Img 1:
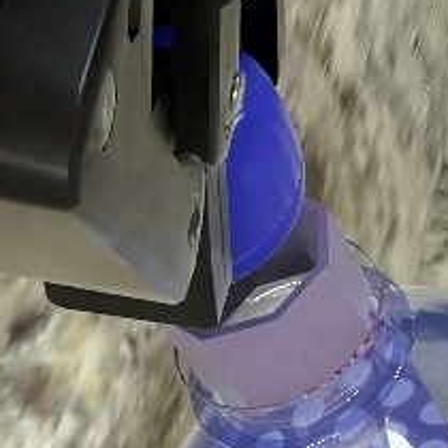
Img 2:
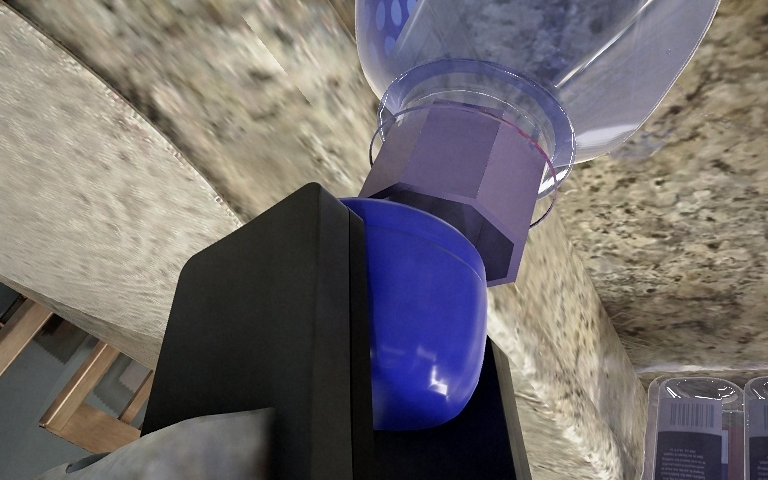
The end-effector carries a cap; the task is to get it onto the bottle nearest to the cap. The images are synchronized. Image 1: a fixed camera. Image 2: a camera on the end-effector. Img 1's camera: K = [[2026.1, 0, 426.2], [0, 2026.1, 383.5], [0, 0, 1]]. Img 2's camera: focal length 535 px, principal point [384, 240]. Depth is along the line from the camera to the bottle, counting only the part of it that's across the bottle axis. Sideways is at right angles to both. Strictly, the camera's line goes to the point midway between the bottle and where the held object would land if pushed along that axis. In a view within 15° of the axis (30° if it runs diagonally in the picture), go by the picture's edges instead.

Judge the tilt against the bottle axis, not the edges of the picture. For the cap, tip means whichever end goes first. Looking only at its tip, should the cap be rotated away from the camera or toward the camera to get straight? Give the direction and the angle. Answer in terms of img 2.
Toward the camera, 3°

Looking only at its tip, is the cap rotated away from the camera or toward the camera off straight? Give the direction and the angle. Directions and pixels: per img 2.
Away from the camera, 3°

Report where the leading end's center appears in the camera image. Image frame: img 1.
[192, 202]

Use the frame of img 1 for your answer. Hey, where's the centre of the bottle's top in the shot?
[239, 259]

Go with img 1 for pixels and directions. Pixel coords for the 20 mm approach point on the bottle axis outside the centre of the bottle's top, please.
[175, 156]

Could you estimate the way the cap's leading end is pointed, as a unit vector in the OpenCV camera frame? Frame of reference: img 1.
[0.18, 0.50, 0.84]

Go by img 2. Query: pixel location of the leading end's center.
[375, 260]

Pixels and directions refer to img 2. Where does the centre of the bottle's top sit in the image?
[436, 243]

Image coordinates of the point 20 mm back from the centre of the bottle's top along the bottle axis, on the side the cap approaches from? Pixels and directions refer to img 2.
[392, 367]

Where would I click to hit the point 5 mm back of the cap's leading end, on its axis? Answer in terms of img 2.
[369, 291]

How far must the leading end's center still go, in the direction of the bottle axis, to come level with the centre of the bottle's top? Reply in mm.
6 mm

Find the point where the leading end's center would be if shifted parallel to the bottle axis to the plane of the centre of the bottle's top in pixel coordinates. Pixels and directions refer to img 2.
[389, 226]

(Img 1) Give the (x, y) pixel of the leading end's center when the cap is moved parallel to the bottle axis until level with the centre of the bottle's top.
[211, 233]

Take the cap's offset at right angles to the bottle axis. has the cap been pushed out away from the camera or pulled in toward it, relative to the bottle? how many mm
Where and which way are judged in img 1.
pushed out away from the camera, 7 mm

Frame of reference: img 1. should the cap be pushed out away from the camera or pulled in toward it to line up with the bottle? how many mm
pulled in toward the camera, 7 mm
